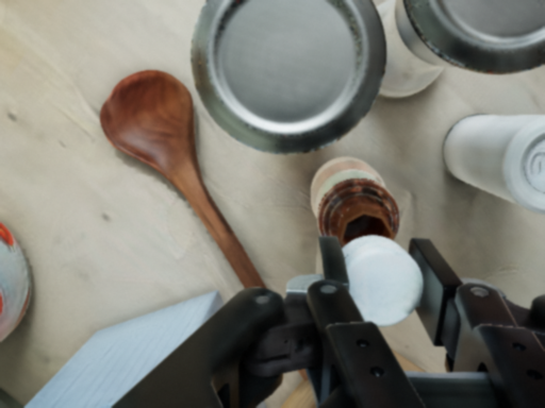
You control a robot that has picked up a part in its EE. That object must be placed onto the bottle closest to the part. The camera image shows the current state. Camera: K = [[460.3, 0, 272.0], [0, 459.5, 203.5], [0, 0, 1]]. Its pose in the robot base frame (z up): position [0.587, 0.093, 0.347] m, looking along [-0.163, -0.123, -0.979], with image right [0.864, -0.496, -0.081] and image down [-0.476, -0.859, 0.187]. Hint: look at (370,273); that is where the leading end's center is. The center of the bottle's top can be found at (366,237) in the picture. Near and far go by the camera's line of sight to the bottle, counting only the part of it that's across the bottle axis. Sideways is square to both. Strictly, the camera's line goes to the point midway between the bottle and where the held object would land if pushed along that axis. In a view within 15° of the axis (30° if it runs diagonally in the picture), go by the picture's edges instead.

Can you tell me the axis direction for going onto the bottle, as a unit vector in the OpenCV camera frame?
[0.08, -0.19, 0.98]
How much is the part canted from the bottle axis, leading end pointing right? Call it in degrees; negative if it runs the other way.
-5
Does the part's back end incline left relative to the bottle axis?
no
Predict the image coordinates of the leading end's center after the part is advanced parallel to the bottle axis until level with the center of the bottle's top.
(360,247)
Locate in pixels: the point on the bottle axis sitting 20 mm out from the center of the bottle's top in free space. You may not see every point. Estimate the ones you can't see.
(372,249)
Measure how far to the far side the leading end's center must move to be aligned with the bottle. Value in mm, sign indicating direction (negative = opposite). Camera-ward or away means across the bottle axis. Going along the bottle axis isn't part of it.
-3
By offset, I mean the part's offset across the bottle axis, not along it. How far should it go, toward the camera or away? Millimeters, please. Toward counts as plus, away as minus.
+3 mm
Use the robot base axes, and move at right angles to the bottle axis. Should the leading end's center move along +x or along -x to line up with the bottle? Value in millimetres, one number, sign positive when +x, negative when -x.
4
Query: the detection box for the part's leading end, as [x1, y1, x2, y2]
[331, 234, 410, 311]
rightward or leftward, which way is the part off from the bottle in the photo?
leftward
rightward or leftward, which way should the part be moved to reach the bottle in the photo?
rightward
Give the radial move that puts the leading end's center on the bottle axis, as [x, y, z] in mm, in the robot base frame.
[4.3, 2.8, 0.0]
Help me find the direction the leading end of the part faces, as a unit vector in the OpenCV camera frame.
[0.01, -0.12, 0.99]
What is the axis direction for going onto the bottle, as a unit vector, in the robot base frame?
[0.00, 0.00, -1.00]
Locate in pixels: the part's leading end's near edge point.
(355,238)
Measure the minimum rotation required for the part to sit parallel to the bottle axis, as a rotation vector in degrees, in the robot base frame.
[1, -5, 0]
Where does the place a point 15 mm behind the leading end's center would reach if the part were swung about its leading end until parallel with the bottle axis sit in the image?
(376,288)
